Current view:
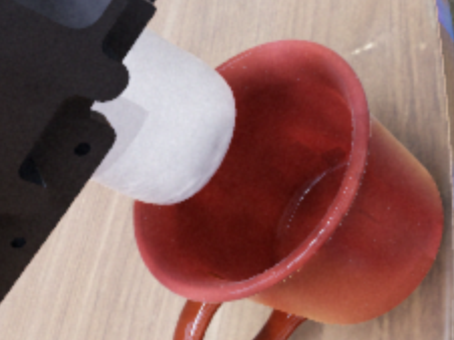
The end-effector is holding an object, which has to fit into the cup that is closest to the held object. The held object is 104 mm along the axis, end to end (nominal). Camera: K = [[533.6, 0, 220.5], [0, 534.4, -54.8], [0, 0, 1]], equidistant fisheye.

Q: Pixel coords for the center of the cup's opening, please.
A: [232, 158]
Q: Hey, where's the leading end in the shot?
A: [195, 143]
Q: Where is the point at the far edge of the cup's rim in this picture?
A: [171, 117]
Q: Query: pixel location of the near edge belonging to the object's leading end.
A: [224, 164]
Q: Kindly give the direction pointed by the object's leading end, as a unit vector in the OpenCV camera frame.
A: [0.75, 0.55, 0.37]
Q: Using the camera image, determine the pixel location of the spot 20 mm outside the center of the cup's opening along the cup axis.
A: [190, 129]
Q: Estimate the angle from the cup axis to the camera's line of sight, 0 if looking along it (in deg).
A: 49.4
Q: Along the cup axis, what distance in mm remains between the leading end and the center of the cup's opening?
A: 7.0 mm
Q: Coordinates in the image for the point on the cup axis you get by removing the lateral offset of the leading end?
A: [218, 148]
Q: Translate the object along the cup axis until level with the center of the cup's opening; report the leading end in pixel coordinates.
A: [209, 152]
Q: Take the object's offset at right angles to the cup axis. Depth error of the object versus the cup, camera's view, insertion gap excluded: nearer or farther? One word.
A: farther
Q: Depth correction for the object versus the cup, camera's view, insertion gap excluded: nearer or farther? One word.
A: nearer
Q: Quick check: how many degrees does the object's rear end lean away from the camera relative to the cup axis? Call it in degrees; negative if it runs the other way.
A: 5.6
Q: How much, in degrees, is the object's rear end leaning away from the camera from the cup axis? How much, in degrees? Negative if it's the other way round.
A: 5.6
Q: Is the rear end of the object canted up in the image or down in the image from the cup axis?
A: down
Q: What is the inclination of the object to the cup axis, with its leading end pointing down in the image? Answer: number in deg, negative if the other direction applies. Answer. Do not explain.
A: -6.9
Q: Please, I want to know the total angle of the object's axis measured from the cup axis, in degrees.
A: 8.9
